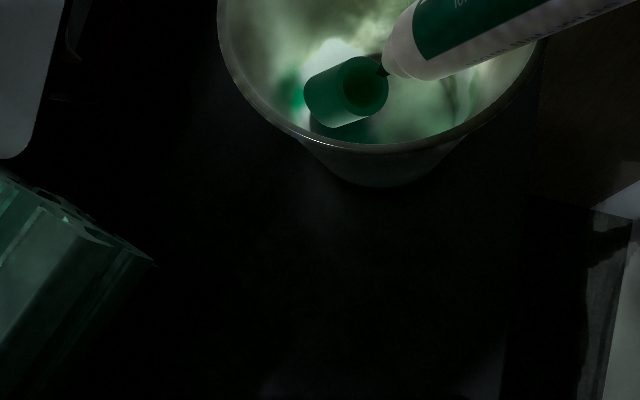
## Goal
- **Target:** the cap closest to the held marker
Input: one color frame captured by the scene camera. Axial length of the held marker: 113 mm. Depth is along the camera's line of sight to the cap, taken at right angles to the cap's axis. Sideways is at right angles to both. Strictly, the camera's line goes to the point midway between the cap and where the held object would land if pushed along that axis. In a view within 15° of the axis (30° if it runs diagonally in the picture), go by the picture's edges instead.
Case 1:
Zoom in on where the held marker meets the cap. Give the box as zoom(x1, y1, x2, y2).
zoom(330, 0, 480, 150)
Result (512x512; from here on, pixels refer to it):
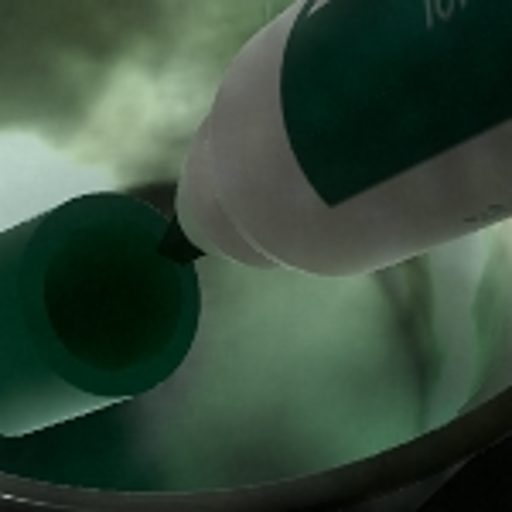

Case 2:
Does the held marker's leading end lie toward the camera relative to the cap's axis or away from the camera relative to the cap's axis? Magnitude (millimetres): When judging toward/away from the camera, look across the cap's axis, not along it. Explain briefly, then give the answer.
Leading end at [177, 236], cap at [113, 294]
Gap along the axis ≈ 8.7 mm
Pushed straight in, it lands at [123, 258]
Its miss has a component of 20.6 px away from the camera
Scale that way ≈ 10.99 px/mm
Offset = 20.6 / 10.99 = 1.9 mm
So: away, 1.9 mm

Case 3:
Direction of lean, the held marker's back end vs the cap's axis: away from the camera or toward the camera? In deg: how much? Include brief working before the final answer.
Leading end at [177, 236]
30 mm back along its center line: [397, 115]
If it were straight, that would be at [429, 137]
The difference has a component of 23.7 px toward the camera
At about 13.78 px/mm, that's 23.7 / 13.78 = 1.7 mm
Its back end leans asin(1.7 / 30) = 3° that way, so its leading end points away from the camera
So: toward, 3°

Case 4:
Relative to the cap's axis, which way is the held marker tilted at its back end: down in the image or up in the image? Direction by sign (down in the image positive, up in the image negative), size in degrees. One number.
-3
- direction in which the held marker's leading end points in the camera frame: [-0.31, -0.01, 0.95]
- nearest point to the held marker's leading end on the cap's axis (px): [167, 275]
